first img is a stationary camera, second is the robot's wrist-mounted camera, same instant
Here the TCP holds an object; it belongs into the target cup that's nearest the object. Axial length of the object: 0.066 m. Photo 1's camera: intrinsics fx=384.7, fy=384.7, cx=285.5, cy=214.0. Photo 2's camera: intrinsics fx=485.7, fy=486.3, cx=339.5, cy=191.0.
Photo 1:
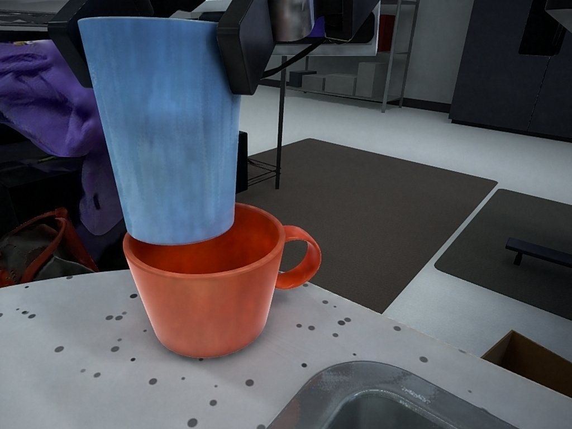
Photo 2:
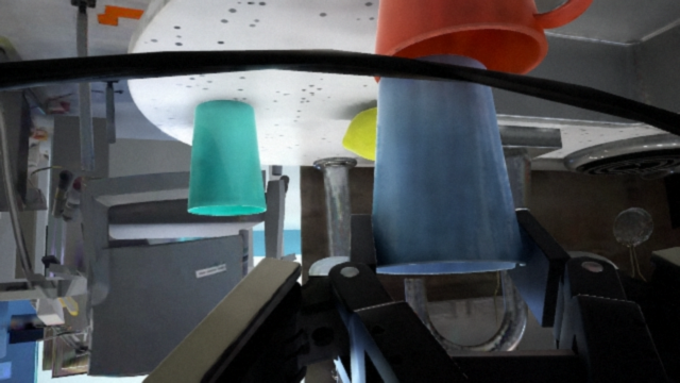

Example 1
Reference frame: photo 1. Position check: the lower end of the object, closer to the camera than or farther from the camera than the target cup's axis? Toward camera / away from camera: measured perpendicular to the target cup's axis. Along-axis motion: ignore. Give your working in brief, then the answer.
Photo 1: leading end at (182, 224), target cup at (207, 231)
Photo 2: leading end at (432, 79), target cup at (457, 67)
Let g be the gap along the axis, d the offset away from photo 1's camera, and s the offset to the right in photo 1
s ≈ -8.7 mm
In photo 1 it looks 3.4 mm out along the axis: 0.88 g + 0.47 d + 0.02 s = 3.4
In photo 2 it looks 2.7 mm out along the axis: 0.93 g - 0.36 d - 0.09 s = 2.7
Solving: g = 2.9 mm, d = 2.2 mm
Answer: farther
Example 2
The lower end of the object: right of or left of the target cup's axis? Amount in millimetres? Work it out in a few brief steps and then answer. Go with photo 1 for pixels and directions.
Leading end at (182, 224), target cup at (207, 231)
Gap along the axis ≈ 2.9 mm
Pushed straight in, it lands at (182, 231)
Its miss has a component of 24.1 px left
Scale that way ≈ 2.76 px/mm
Offset = 24.1 / 2.76 = 8.7 mm
Answer: left, 8.7 mm
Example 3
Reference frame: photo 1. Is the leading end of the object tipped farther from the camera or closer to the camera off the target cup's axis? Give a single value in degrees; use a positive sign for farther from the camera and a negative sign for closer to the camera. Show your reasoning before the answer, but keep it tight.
If it were straight, the object would be seen about 63° from end-on
It's seen about 68° from end-on
Its rear end leans 68 - 63 = 5° farther from the camera, so its leading end points closer to the camera
Answer: -5
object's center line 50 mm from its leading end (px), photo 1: (170, 80)
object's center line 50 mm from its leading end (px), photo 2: (441, 220)
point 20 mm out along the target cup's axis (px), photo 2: (463, 123)
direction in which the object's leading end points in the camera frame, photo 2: [-0.02, -0.97, 0.23]
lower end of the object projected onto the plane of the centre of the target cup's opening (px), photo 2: (431, 72)
